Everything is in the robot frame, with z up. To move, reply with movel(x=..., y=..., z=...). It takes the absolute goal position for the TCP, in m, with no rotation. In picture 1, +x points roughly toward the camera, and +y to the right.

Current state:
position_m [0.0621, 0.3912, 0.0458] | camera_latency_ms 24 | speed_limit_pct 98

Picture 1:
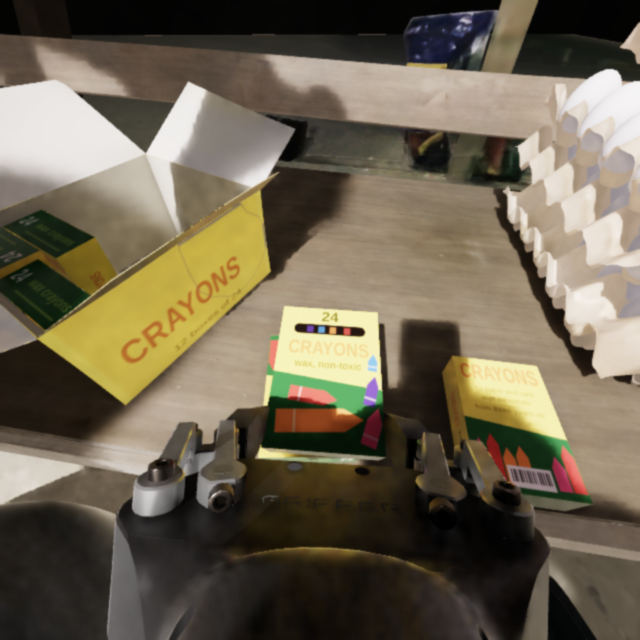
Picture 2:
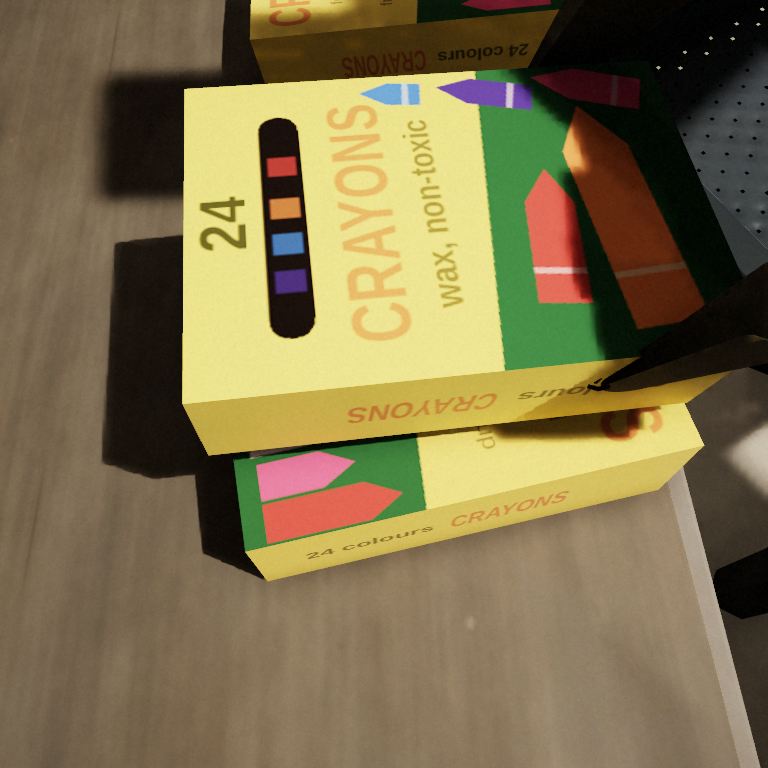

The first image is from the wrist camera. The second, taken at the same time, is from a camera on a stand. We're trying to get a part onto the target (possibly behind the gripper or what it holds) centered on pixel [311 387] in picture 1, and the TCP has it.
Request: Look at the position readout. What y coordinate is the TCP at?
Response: 0.3912 m
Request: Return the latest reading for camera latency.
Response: 24 ms
